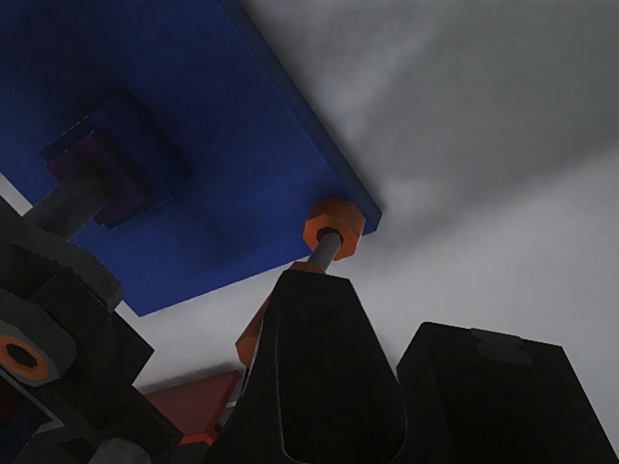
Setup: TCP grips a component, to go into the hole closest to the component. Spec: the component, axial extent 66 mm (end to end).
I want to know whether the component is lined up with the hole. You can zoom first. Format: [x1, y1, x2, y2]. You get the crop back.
[260, 190, 380, 310]
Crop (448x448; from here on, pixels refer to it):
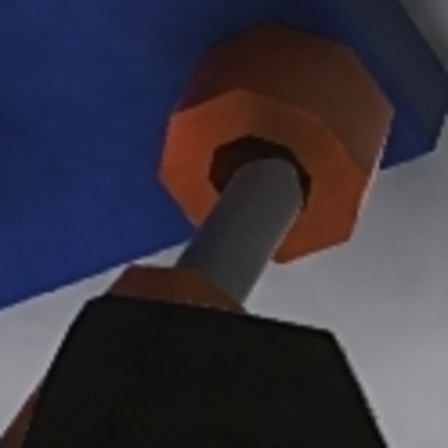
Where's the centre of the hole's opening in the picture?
[259, 179]
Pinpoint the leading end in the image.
[280, 172]
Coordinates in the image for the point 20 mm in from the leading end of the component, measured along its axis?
[209, 283]
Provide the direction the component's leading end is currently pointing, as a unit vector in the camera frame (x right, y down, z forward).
[0.34, -0.48, 0.81]
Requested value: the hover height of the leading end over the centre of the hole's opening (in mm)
2.8 mm
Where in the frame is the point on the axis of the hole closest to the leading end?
[251, 196]
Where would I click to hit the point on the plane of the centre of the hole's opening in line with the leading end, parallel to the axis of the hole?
[287, 154]
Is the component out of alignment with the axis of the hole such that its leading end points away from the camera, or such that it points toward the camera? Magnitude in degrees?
Away, 6°
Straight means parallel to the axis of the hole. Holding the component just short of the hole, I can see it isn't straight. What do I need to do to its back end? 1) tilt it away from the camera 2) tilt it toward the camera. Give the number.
1
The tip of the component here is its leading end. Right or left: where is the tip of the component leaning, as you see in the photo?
right
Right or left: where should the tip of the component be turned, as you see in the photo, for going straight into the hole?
left
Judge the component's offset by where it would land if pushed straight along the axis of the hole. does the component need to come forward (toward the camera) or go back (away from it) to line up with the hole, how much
back, 4.4 mm
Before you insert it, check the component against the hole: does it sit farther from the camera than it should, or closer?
Closer
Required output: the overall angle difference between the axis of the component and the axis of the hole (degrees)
8°
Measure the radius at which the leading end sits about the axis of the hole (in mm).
4.6 mm
